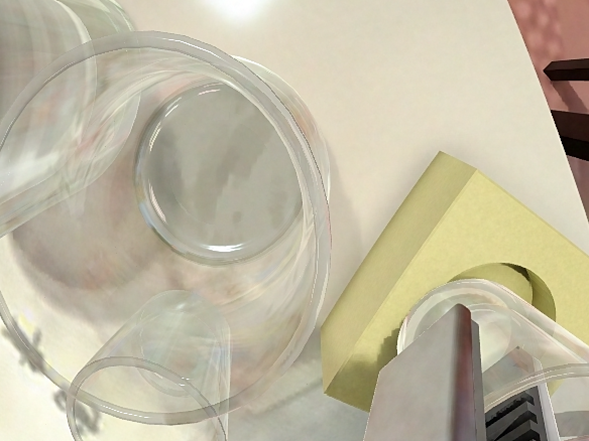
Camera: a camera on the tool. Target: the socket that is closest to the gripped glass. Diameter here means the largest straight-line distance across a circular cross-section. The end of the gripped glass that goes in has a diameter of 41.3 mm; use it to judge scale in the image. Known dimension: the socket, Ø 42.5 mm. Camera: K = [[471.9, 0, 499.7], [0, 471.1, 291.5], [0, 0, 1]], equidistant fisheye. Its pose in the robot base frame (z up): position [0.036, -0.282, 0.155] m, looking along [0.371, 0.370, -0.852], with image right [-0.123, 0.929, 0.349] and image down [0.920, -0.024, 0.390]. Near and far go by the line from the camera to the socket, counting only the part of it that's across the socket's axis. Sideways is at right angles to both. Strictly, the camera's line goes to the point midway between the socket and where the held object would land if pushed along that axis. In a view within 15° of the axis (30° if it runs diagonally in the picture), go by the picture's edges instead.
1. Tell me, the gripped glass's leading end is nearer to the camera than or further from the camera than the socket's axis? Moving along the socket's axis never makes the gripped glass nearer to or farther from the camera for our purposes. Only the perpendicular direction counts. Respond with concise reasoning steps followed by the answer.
Leading end at (463, 339), socket at (490, 331)
Gap along the axis ≈ 3.5 mm
Pushed straight in, it lands at (460, 333)
Its miss has a component of 14.6 px nearer to the camera
Scale that way ≈ 2.89 px/mm
Offset = 14.6 / 2.89 = 5.1 mm
=> nearer

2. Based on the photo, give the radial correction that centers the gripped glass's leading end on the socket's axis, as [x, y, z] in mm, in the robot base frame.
[-0.2, 9.1, 0.0]

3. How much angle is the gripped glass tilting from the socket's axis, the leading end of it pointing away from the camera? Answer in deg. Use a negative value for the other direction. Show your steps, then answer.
If it were straight, the gripped glass would be seen about 34° from end-on
It's seen about 34° from end-on
Its tail end leans 34 - 34 = 0°
=> 0

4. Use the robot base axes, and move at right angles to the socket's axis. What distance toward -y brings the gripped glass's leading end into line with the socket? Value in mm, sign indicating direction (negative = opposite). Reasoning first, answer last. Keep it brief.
Move to the right ≈ 7.6 mm, along [-0.57, 0.82, 0.00]
Move further from the camera ≈ 5.0 mm, along [0.82, 0.57, 0.00]
y: 7.6 × 0.82 + 5.0 × 0.57 = 9.1 mm
=> -9.1

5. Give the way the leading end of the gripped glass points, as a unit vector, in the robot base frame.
[0.00, 0.00, -1.00]

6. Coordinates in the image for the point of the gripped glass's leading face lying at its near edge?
(429, 289)

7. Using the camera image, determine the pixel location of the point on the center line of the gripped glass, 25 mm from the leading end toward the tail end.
(494, 390)

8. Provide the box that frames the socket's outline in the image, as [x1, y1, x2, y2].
[418, 262, 556, 391]

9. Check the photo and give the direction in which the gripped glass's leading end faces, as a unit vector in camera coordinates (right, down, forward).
[-0.35, -0.39, 0.85]

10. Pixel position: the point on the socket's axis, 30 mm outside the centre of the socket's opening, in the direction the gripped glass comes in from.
(532, 388)

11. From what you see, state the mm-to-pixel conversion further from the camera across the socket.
2.8

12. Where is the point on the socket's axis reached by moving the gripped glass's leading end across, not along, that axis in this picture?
(494, 337)

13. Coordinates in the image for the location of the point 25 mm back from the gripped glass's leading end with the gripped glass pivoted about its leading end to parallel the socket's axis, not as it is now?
(494, 389)

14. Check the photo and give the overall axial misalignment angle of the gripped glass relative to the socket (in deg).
0°
